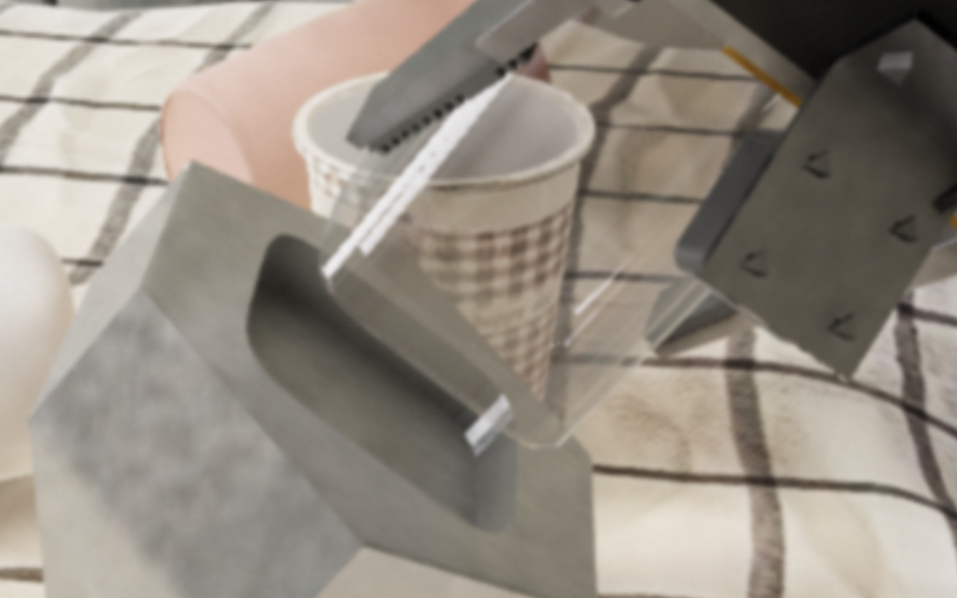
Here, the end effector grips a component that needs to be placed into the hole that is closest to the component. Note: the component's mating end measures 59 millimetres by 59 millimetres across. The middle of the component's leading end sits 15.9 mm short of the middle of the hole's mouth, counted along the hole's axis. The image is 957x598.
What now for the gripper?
Turn the component 3.2° counterclockwise, as seen from its back end. Then guide it straight in.

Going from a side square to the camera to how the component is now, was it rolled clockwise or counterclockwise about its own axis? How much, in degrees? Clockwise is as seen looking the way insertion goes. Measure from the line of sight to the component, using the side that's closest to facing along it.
Counterclockwise, 11.6°

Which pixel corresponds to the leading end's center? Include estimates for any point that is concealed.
x=441, y=319

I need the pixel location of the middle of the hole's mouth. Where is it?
x=389, y=377

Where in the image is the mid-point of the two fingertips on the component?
x=522, y=224

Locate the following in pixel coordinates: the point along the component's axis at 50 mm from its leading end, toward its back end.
x=610, y=128

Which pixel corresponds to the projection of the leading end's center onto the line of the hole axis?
x=440, y=320

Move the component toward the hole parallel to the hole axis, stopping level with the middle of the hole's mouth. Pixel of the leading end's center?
x=390, y=376
